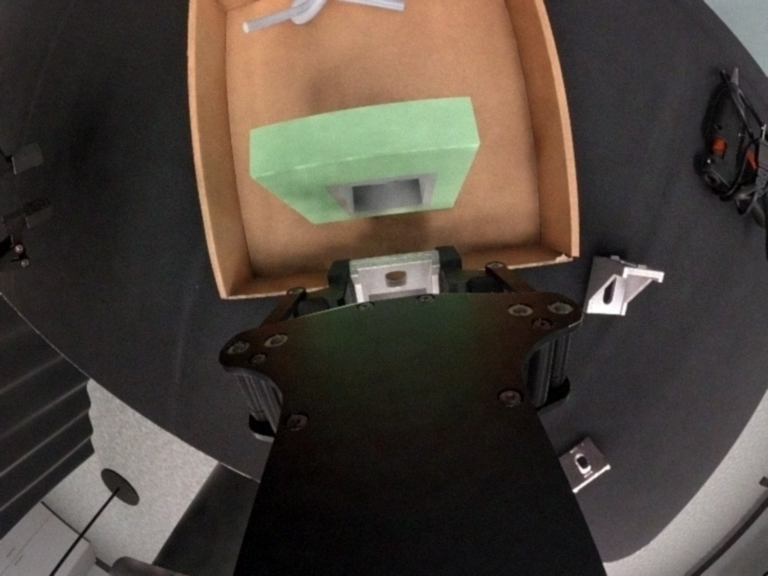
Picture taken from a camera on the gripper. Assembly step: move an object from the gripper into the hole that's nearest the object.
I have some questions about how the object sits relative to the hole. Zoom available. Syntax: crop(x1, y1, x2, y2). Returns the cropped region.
crop(290, 150, 470, 330)
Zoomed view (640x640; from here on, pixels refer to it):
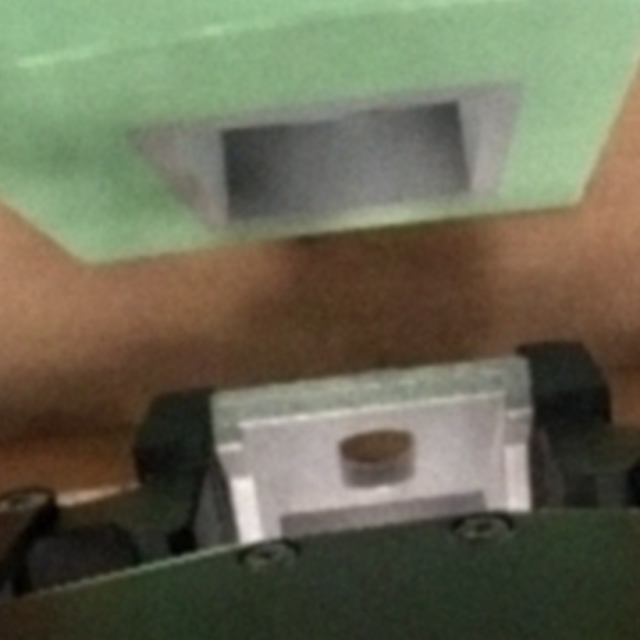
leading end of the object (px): [372, 422]
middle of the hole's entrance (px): [340, 168]
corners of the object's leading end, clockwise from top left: [332, 374], [401, 365], [405, 461], [349, 468]
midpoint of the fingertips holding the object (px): [375, 445]
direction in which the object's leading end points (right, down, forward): [-0.11, -0.95, 0.30]
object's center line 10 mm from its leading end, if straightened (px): [381, 502]
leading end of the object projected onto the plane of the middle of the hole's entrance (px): [344, 168]
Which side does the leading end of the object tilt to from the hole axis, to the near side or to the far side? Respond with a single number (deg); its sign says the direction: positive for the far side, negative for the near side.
+15
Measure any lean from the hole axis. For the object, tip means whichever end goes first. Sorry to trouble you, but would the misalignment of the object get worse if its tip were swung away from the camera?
Yes
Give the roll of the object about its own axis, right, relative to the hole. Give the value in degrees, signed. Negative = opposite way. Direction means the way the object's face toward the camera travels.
+2
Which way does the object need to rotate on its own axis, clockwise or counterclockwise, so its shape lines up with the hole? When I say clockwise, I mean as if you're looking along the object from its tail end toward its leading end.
counterclockwise
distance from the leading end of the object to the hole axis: 0.7 mm
